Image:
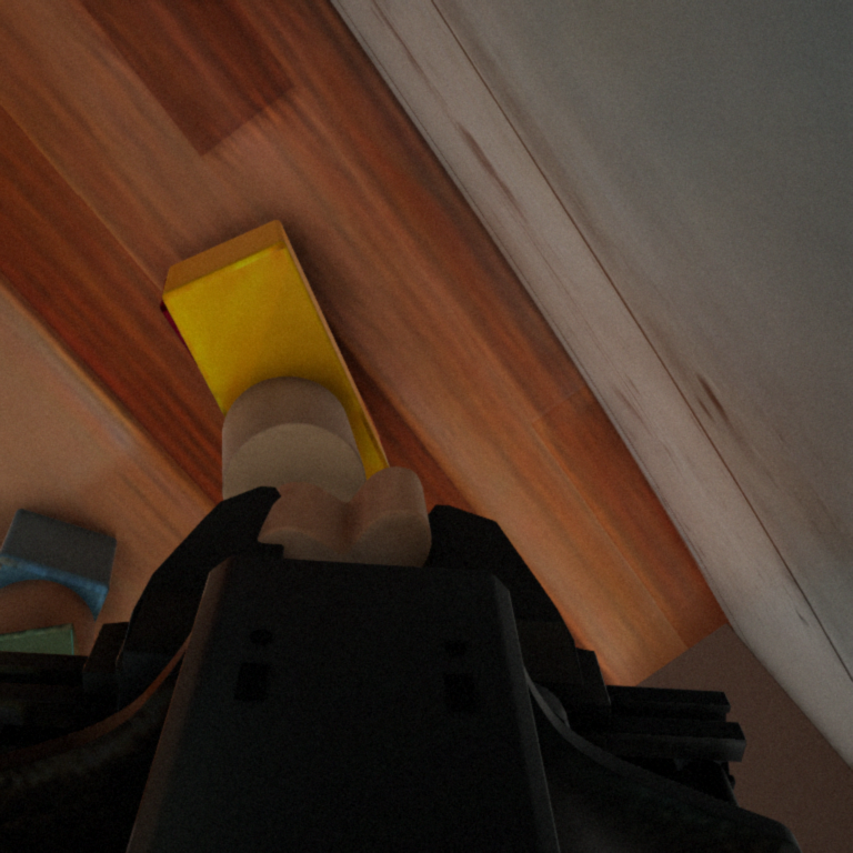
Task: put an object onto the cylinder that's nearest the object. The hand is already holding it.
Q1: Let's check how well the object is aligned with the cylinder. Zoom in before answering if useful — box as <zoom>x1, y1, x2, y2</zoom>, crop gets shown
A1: <zoom>170, 340, 550, 720</zoom>
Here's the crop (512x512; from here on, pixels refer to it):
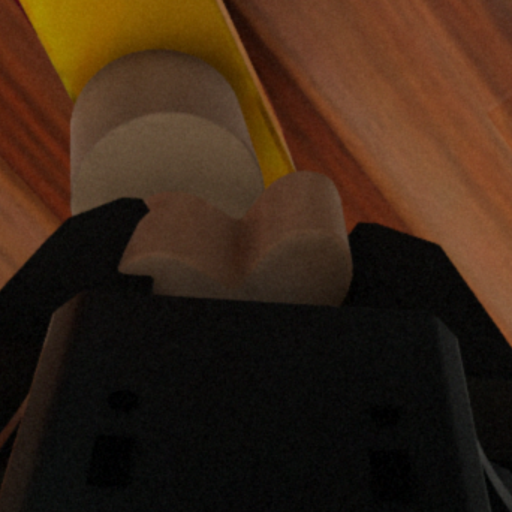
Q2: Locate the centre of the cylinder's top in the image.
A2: (169, 202)
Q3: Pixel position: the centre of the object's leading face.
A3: (250, 279)
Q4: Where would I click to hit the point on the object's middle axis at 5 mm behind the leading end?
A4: (250, 292)
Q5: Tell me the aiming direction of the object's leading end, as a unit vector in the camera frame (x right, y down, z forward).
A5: [-0.05, -0.21, 0.98]
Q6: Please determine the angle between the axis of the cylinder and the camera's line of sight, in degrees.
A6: 25°
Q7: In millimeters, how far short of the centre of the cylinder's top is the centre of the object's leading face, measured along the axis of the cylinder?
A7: 31 mm
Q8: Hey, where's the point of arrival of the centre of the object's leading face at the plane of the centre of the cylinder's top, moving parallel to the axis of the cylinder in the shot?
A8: (225, 182)
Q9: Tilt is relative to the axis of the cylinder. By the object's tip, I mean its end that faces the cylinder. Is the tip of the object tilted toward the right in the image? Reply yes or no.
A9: yes
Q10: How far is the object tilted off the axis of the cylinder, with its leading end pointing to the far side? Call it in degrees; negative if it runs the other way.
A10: 10
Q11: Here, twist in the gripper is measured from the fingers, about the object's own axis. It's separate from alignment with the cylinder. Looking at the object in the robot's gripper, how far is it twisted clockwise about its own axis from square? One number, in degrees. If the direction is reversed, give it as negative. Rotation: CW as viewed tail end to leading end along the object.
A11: -14
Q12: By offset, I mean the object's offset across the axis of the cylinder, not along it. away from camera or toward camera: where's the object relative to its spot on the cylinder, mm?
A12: toward camera, 1 mm
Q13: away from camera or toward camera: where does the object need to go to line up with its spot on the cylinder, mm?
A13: away from camera, 1 mm
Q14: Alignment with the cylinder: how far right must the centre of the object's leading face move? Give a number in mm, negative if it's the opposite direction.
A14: -9
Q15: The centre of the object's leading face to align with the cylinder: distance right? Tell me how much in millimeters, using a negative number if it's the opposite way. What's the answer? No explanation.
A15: -9
